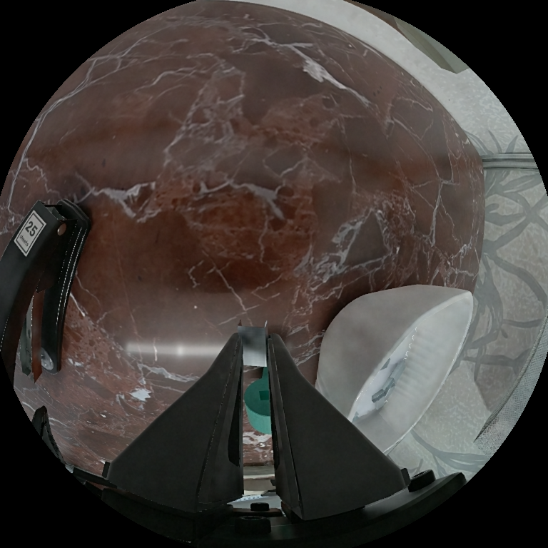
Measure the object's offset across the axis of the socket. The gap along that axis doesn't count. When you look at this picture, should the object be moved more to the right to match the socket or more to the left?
right
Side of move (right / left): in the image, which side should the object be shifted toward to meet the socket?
Right
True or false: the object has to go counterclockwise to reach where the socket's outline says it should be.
True.
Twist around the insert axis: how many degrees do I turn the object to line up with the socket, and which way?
10°, counterclockwise
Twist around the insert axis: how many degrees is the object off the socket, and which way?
10°, clockwise
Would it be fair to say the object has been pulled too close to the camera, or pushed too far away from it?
pulled
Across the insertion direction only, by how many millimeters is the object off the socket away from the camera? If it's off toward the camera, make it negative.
-5 mm
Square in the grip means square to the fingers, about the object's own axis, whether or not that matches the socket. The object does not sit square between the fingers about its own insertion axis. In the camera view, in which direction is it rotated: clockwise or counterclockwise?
Clockwise
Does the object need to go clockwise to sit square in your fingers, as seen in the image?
No
